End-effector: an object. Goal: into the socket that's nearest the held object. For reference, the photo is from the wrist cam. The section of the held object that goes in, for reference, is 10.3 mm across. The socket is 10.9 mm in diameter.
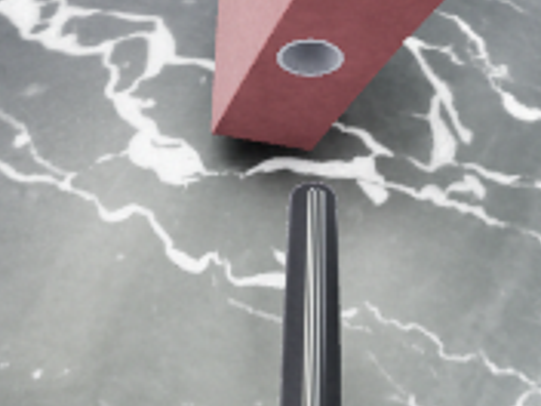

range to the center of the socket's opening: 17.8 cm
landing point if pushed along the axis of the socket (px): [313, 72]
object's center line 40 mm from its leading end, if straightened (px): [312, 380]
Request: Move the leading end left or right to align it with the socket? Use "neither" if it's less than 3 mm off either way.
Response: neither
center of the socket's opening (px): [310, 58]
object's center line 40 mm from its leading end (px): [311, 380]
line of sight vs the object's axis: 61 degrees
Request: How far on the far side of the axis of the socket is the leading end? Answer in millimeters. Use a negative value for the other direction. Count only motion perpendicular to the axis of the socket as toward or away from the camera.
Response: 5.0
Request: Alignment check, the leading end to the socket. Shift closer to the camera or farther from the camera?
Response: closer
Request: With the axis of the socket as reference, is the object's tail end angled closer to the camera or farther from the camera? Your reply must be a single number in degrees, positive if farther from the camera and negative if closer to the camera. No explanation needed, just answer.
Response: 0
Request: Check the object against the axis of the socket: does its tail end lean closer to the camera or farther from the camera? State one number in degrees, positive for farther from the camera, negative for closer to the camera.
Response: 0
